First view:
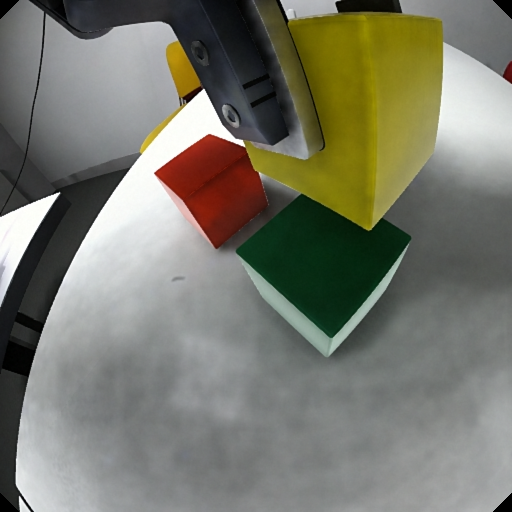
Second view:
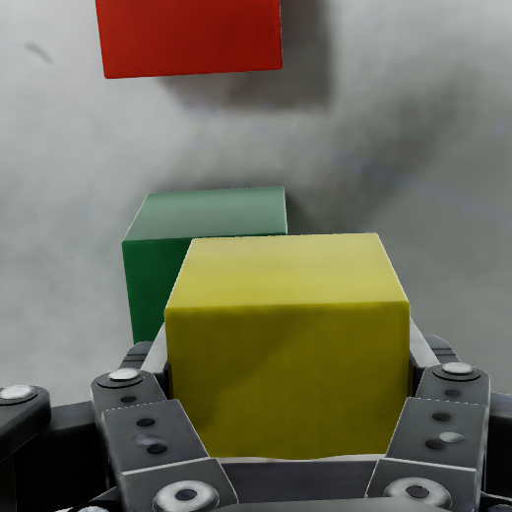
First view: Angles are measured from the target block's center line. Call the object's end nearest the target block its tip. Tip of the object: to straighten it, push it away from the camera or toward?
Away
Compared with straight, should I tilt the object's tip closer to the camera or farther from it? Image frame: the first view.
Farther from the camera.
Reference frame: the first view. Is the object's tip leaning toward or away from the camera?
It's leaning toward the camera.
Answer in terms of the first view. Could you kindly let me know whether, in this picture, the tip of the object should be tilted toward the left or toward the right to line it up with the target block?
The tip should be tilted toward the left.
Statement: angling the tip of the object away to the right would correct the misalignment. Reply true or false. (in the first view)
false
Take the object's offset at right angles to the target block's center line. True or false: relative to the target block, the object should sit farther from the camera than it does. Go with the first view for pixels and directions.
False
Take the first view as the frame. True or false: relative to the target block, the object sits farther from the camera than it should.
True
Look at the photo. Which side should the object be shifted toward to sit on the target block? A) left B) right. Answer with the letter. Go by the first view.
A
